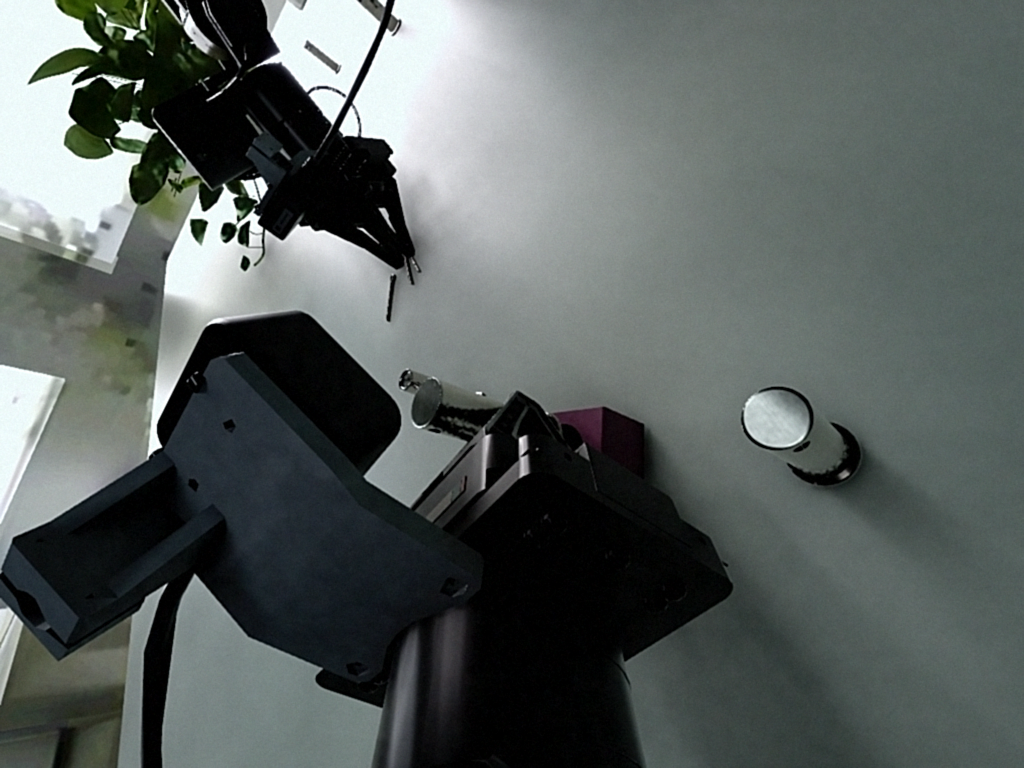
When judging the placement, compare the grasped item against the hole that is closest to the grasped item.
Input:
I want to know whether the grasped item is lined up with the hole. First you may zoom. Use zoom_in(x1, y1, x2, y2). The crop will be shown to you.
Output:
zoom_in(400, 290, 690, 580)
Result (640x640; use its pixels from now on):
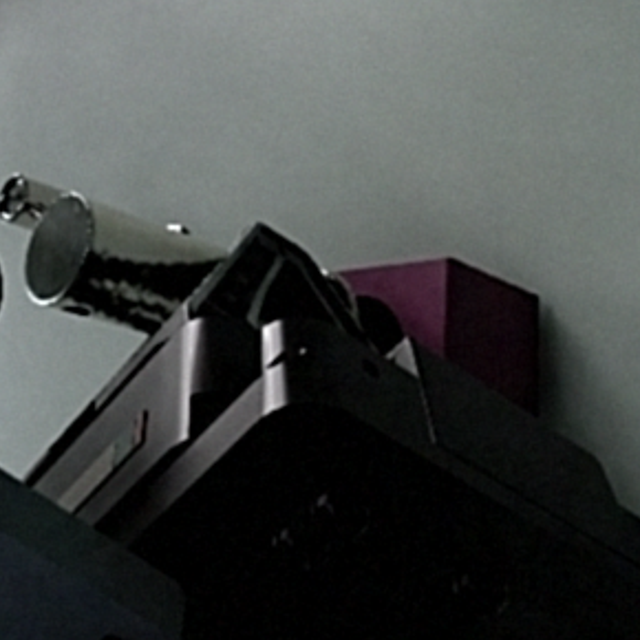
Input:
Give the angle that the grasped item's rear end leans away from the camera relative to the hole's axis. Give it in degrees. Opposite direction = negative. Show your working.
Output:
If it were straight, the grasped item would be seen about 41° from end-on
It's seen about 46° from end-on
Its rear end leans 46 - 41 = 5° farther from the camera, so its leading end points closer to the camera
So: 5
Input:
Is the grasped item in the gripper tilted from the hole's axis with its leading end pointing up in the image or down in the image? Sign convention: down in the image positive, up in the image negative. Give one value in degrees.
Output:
1
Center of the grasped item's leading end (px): (314, 330)
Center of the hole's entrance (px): (353, 355)
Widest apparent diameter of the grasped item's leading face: 122 px
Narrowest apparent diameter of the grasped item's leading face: 85 px
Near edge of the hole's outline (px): (401, 369)
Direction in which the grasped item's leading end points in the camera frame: [0.72, 0.29, 0.62]
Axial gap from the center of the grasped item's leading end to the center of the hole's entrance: 14.2 mm
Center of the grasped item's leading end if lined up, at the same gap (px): (312, 343)
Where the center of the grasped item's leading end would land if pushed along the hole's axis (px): (355, 343)
